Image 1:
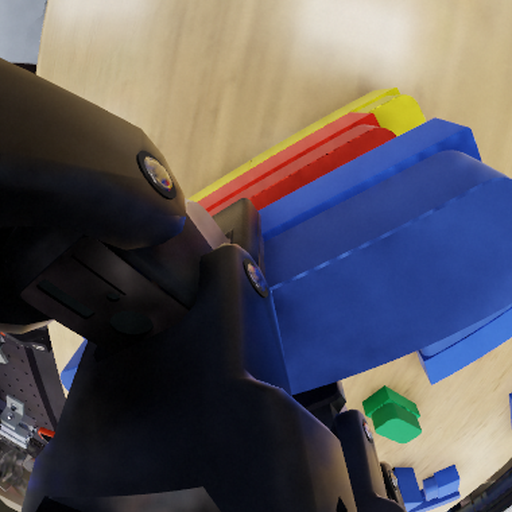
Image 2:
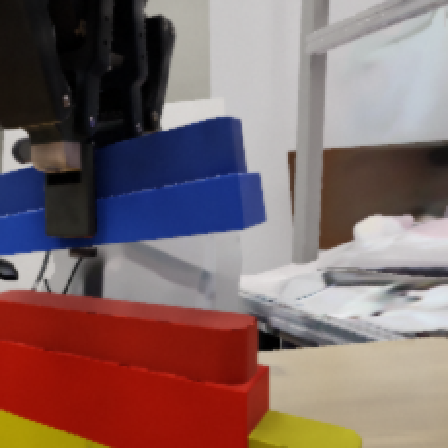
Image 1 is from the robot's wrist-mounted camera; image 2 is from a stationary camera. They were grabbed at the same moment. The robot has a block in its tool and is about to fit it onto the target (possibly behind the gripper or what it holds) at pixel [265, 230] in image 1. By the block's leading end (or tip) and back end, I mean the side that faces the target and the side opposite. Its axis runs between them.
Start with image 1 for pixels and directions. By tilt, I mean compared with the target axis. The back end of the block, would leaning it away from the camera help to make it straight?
No
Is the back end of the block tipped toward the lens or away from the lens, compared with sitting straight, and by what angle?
Away from the lens, 4°
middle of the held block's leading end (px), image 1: (263, 264)
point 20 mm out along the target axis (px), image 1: (265, 252)
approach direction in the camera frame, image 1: [0.06, -0.39, 0.92]
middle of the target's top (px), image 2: (101, 305)
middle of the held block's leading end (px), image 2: (97, 243)
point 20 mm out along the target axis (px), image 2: (99, 261)
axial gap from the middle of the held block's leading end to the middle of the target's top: 28.5 mm
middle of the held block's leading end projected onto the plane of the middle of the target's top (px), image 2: (99, 304)
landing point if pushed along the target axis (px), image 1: (263, 231)
